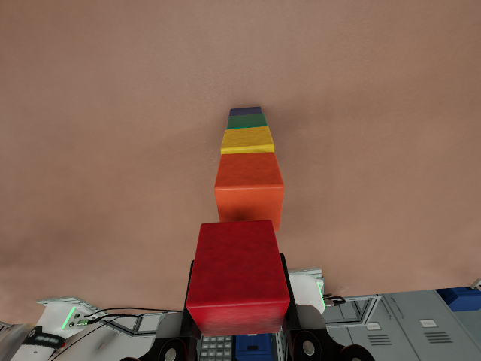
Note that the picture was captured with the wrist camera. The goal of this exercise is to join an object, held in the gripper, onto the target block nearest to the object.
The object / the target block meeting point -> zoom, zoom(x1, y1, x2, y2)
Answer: zoom(130, 141, 350, 361)
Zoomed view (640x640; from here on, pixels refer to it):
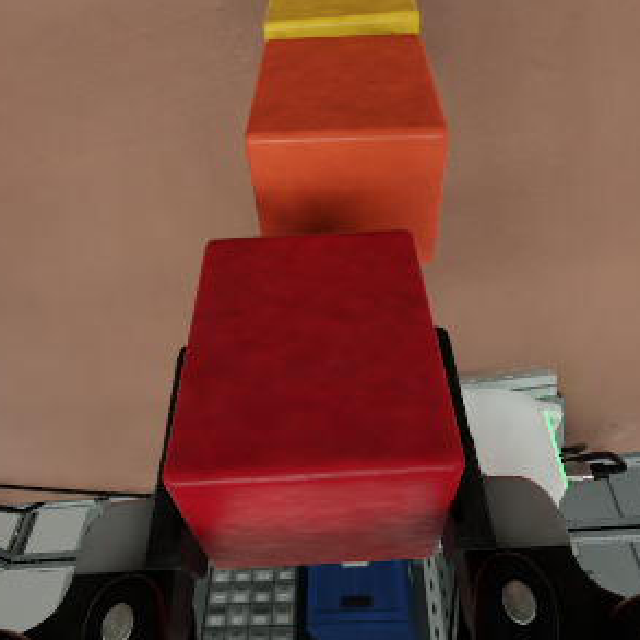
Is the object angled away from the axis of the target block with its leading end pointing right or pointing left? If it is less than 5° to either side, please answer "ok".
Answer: ok
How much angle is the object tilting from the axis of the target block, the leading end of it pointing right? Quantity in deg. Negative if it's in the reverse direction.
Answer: -3
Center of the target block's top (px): [347, 209]
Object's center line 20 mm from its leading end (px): [315, 368]
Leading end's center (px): [313, 292]
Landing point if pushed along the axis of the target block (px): [315, 245]
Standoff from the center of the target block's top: 15.4 mm
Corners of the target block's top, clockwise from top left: [242, 138], [451, 132], [433, 266], [266, 269]
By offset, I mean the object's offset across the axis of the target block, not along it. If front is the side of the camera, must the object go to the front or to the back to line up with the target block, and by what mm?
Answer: To the front, 14.9 mm.
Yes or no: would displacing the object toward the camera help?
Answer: Yes
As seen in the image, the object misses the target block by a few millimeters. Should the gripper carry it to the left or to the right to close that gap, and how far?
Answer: To the right, 8.9 mm
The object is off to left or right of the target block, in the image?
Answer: Left
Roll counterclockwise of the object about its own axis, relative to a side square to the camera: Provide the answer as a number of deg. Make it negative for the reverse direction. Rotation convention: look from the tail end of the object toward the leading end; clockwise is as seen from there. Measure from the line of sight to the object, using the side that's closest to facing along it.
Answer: 2
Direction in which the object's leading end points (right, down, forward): [-0.03, -0.59, 0.80]
